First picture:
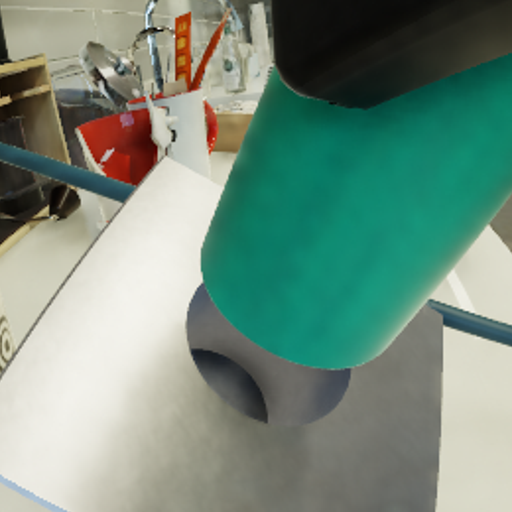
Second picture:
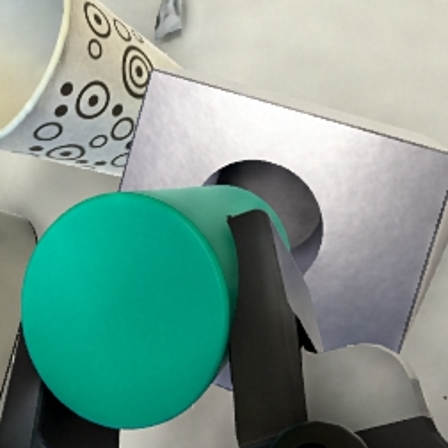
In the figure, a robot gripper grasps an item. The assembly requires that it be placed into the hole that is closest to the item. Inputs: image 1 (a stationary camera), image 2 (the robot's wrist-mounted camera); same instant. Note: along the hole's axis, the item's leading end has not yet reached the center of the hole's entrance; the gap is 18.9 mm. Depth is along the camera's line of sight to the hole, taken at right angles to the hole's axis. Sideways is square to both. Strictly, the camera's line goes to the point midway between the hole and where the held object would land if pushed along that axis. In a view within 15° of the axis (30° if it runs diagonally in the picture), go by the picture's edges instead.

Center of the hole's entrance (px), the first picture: [274, 338]

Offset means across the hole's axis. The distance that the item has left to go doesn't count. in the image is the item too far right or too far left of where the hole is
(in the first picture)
too far left

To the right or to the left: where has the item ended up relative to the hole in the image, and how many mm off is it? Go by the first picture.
To the left, 2.7 mm
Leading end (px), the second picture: [222, 254]
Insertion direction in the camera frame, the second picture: [0.25, -0.01, 0.97]
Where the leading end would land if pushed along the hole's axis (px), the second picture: [234, 234]

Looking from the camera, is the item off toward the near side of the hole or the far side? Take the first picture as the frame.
Near side
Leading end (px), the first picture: [302, 282]

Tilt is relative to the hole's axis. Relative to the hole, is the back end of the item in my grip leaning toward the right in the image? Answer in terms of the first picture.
No

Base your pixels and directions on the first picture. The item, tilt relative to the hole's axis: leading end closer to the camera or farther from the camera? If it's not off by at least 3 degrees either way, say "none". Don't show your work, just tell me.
Closer

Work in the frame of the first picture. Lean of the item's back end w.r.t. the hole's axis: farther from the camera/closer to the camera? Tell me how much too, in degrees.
4 degrees farther
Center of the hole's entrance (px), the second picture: [254, 225]
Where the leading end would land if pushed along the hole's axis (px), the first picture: [247, 344]
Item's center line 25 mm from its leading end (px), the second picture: [190, 269]
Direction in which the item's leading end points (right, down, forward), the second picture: [0.33, 0.14, 0.93]
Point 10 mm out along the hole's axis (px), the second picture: [250, 235]
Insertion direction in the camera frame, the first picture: [-0.44, 0.56, 0.70]
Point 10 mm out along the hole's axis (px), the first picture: [302, 309]
